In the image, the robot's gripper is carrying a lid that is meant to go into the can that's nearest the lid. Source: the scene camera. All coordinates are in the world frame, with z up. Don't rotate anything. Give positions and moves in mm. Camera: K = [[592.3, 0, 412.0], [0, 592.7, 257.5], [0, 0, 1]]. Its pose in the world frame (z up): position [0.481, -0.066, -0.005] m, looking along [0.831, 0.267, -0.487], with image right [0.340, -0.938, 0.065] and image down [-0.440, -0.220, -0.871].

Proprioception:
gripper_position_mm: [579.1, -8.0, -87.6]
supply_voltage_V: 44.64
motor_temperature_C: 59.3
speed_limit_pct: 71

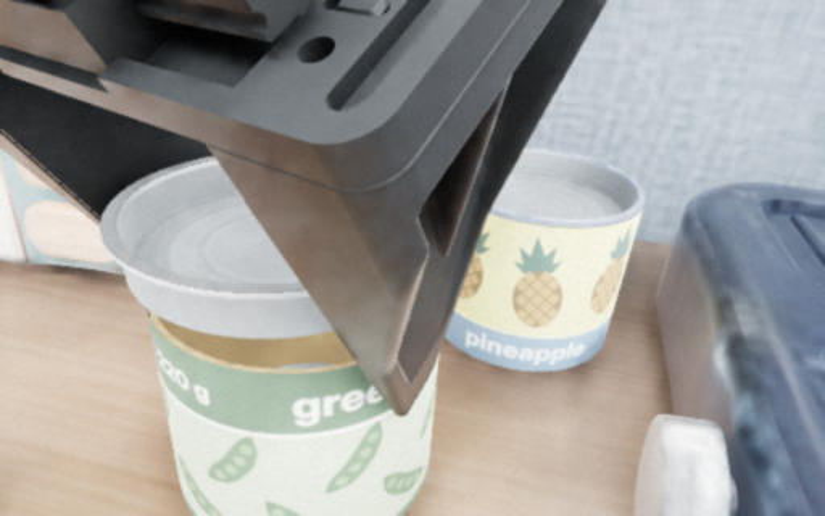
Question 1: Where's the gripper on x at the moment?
579.1

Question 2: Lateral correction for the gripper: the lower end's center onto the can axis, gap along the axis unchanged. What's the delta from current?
[4.9, -1.6, 0.0]
